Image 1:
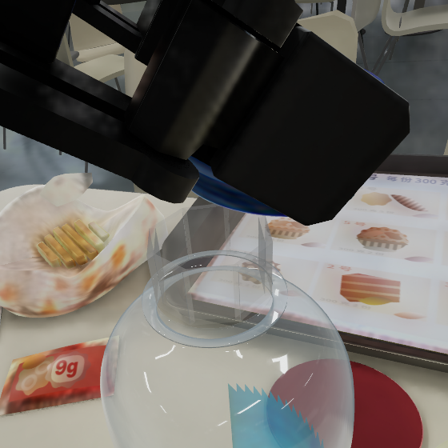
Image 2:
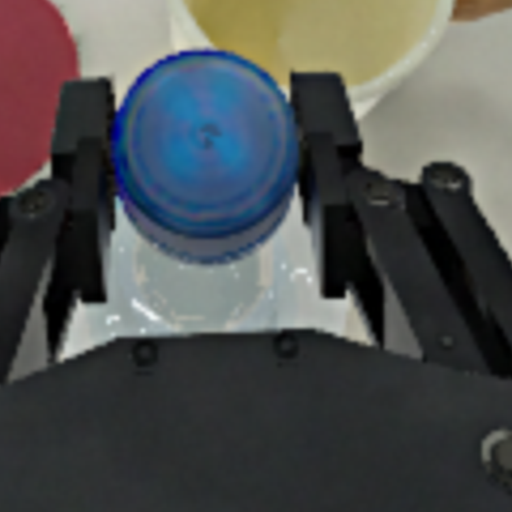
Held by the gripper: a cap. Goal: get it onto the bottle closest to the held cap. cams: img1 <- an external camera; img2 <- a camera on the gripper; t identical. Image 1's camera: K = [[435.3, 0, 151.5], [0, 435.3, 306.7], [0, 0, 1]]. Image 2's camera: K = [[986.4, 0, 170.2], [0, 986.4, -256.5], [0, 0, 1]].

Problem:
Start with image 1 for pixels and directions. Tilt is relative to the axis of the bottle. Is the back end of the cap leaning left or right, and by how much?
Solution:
Right, 10°

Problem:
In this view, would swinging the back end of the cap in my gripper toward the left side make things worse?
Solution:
No
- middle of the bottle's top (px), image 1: (207, 234)
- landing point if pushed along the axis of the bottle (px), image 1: (264, 227)
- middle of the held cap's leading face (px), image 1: (265, 176)
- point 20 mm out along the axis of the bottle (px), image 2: (207, 236)

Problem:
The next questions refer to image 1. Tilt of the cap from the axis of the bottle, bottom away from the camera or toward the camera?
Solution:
toward

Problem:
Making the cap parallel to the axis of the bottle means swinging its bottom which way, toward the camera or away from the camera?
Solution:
away
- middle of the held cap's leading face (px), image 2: (205, 169)
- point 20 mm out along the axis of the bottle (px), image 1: (197, 136)
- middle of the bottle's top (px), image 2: (204, 248)
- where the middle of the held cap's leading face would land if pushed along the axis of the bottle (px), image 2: (203, 179)

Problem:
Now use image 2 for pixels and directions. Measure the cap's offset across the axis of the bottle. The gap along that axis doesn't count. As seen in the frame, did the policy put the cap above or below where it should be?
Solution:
Above

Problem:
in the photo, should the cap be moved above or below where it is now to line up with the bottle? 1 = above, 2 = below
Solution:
2
